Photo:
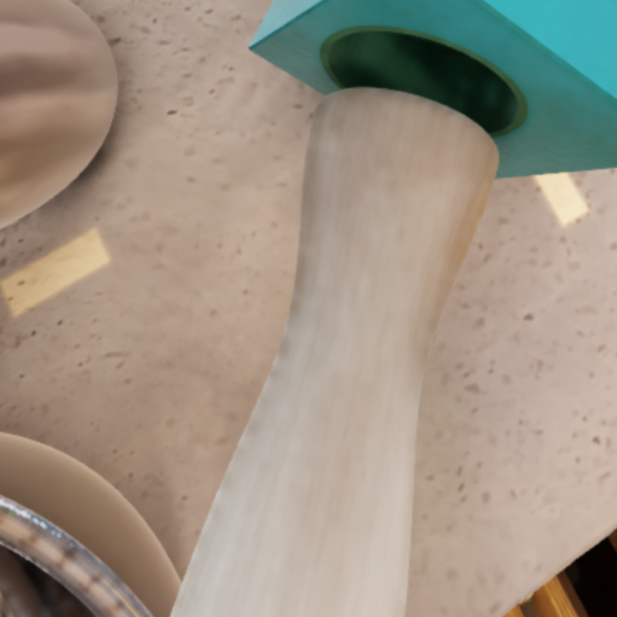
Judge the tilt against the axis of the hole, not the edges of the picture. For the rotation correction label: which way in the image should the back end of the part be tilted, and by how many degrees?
Left, 3°

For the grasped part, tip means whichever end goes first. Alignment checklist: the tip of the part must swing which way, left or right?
right

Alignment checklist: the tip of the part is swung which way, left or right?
left

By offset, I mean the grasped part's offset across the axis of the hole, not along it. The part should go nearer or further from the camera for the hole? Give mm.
Nearer, 8.3 mm.

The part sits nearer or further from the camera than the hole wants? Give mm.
Further, 8.3 mm.

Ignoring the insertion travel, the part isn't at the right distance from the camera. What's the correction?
Bring it closer to the camera.
